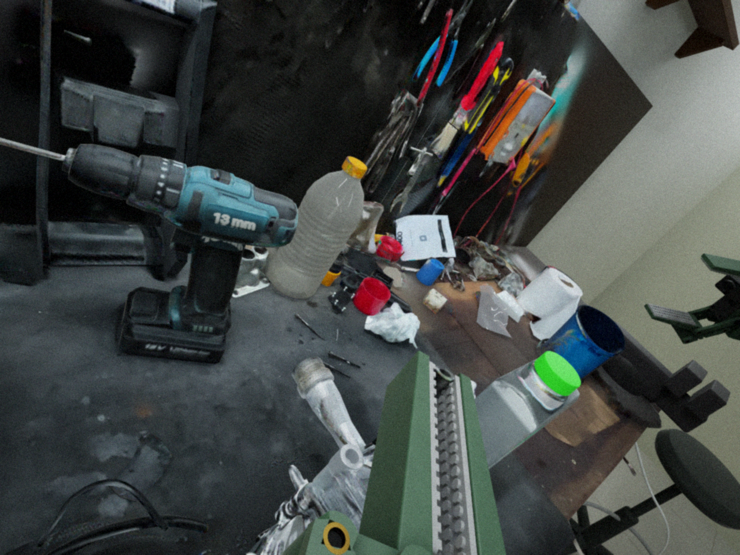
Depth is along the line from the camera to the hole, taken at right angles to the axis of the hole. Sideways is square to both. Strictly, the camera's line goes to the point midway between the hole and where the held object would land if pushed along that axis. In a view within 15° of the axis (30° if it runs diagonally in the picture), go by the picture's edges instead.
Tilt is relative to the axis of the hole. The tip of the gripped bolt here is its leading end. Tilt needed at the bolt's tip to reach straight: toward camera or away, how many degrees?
Away, 2°
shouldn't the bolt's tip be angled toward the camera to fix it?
no
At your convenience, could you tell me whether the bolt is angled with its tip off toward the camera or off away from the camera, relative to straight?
Toward
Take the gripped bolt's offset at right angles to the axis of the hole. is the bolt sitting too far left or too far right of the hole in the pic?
too far right
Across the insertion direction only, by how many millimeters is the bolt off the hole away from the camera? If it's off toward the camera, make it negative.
+3.2 mm
